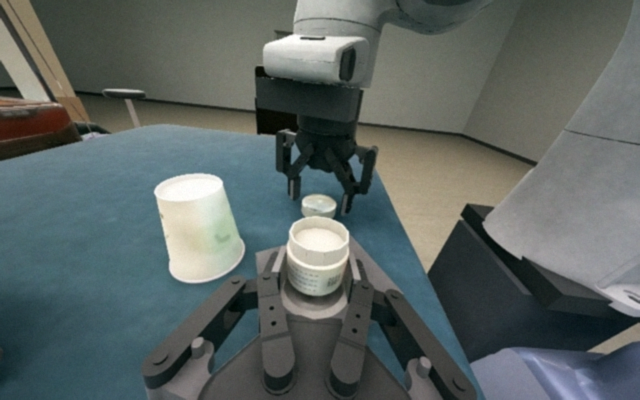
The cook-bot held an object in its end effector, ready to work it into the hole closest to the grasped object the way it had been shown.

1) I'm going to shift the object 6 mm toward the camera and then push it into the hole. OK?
Not yet. Tilt the object's back end 6° toward the camera, pivoting on its lower end. Then make that move, and slide it straight in.
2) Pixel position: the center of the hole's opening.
[314, 280]
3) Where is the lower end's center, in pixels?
[315, 272]
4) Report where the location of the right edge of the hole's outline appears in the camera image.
[344, 284]
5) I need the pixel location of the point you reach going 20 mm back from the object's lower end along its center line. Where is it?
[317, 255]
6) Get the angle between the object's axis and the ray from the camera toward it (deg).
44°
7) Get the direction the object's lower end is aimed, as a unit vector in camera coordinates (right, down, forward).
[-0.09, 0.90, 0.43]
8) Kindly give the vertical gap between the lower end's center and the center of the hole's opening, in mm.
3 mm
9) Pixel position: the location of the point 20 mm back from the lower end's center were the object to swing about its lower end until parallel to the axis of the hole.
[317, 257]
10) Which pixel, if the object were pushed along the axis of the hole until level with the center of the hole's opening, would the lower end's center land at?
[314, 274]
